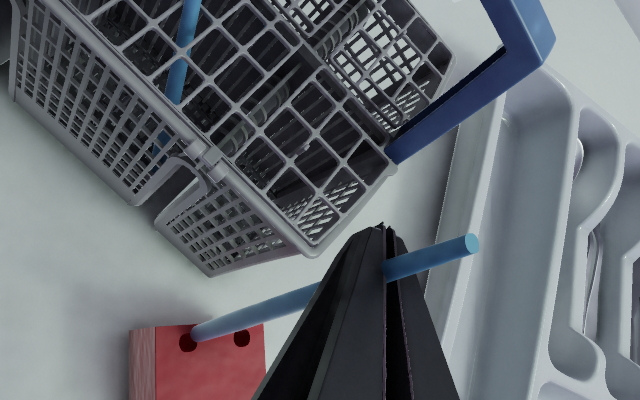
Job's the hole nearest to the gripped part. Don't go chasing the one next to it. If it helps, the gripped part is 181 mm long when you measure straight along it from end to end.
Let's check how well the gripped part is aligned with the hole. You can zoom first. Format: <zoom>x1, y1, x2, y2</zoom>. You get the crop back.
<zoom>140, 290, 240, 390</zoom>
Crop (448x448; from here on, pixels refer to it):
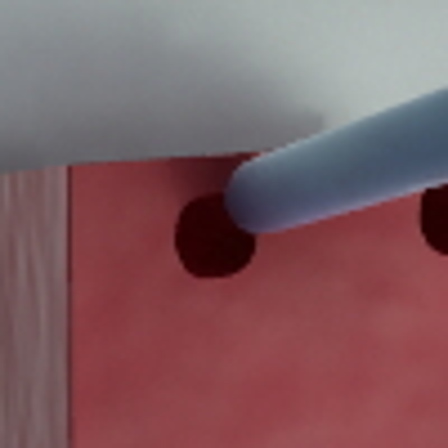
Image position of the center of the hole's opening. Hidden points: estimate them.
(216, 235)
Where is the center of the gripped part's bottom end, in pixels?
(261, 196)
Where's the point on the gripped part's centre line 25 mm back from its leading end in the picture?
(329, 174)
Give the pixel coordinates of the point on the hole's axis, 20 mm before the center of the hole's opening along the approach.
(279, 233)
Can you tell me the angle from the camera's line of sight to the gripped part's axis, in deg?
15°
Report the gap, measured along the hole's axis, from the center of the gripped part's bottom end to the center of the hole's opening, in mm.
4 mm
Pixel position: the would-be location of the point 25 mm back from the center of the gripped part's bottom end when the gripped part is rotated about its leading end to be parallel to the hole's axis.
(346, 190)
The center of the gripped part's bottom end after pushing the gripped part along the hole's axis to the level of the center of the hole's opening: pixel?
(249, 197)
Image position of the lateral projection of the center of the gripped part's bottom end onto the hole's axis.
(228, 235)
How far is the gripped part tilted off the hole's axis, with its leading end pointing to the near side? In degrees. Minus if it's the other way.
-4
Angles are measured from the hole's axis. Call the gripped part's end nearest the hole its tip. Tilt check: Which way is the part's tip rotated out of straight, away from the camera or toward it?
The tip is rotated 4° away from the camera.
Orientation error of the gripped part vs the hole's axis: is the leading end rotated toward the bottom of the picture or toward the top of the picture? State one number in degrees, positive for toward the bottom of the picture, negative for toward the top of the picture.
3
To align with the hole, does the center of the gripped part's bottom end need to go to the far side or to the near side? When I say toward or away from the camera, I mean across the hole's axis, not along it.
Near side
